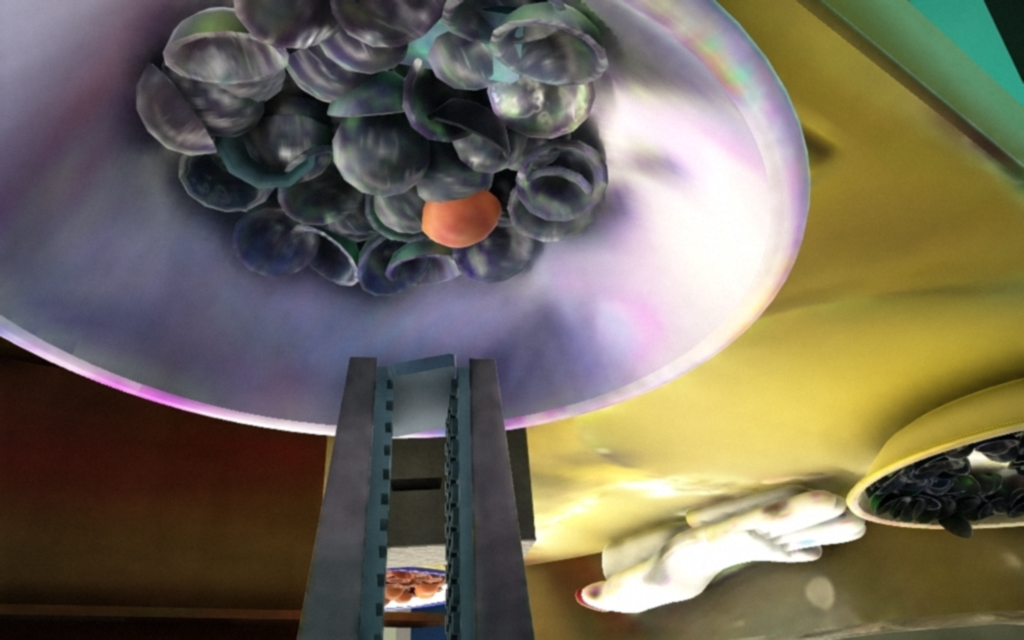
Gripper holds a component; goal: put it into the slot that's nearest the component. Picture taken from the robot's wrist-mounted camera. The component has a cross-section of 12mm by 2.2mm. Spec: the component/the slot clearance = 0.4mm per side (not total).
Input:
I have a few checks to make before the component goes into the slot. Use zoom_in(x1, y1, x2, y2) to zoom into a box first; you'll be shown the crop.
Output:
zoom_in(330, 320, 550, 540)
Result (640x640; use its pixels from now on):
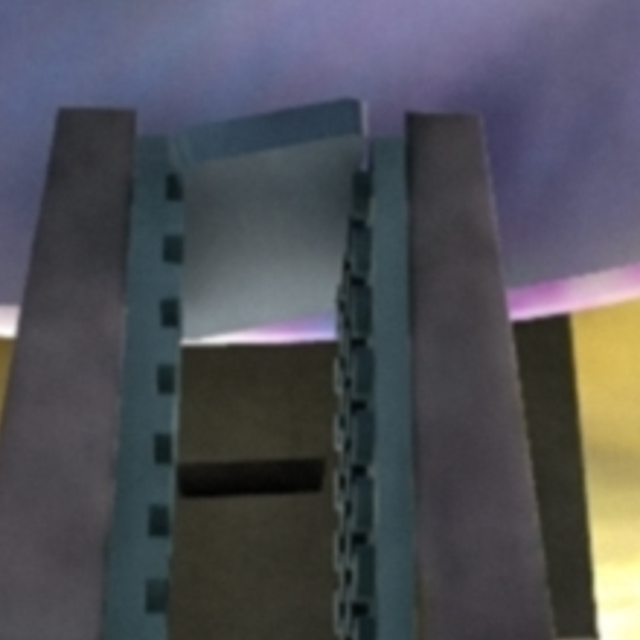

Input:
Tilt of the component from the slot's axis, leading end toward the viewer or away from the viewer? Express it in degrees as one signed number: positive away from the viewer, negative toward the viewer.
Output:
1.0

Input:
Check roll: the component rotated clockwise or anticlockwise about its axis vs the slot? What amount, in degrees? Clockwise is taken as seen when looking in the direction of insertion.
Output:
Anticlockwise, 10.8°

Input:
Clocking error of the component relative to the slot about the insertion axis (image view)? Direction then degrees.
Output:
CCW 10.8 deg

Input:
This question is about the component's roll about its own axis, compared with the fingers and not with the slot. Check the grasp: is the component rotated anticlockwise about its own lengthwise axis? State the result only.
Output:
Yes

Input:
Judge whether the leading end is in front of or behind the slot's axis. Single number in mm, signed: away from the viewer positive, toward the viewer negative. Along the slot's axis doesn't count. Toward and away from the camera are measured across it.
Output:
3.2

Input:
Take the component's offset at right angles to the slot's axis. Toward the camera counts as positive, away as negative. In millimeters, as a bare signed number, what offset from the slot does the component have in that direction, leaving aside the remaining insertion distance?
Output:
-3.2

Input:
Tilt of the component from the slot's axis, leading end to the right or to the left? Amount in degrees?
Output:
Left, 1.4°

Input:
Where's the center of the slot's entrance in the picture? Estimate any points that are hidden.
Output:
(251, 478)

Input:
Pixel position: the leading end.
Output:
(254, 315)

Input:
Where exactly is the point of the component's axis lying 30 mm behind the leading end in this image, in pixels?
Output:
(270, 157)

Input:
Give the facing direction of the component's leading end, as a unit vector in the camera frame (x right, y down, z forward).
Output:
[-0.14, 0.45, 0.88]

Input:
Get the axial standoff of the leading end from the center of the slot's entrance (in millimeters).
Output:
31.9 mm

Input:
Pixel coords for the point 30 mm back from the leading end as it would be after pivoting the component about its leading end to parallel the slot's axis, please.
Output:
(258, 149)

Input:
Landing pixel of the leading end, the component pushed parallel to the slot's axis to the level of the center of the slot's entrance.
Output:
(252, 441)
